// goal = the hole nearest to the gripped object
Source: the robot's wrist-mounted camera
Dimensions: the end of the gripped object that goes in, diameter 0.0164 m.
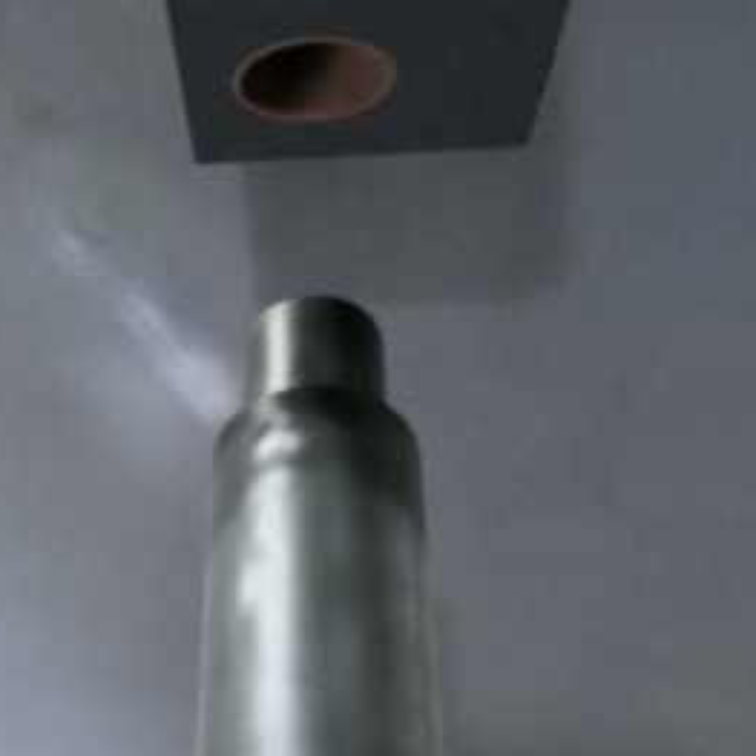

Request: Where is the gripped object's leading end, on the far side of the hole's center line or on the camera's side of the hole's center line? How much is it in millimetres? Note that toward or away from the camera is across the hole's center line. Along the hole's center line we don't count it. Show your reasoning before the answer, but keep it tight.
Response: Leading end at (313, 352), hole at (313, 81)
Gap along the axis ≈ 32.8 mm
Pushed straight in, it lands at (312, 88)
Its miss has a component of 6.5 px away from the camera
Scale that way ≈ 4.26 px/mm
Offset = 6.5 / 4.26 = 1.5 mm
Answer: 1.5 mm to the far side
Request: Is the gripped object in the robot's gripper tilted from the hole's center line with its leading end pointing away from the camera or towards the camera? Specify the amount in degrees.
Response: 31 degrees away
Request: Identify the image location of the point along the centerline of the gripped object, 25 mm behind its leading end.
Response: (315, 504)
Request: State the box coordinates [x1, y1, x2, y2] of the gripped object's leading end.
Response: [243, 294, 384, 405]
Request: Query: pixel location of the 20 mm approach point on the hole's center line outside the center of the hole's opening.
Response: (313, 242)
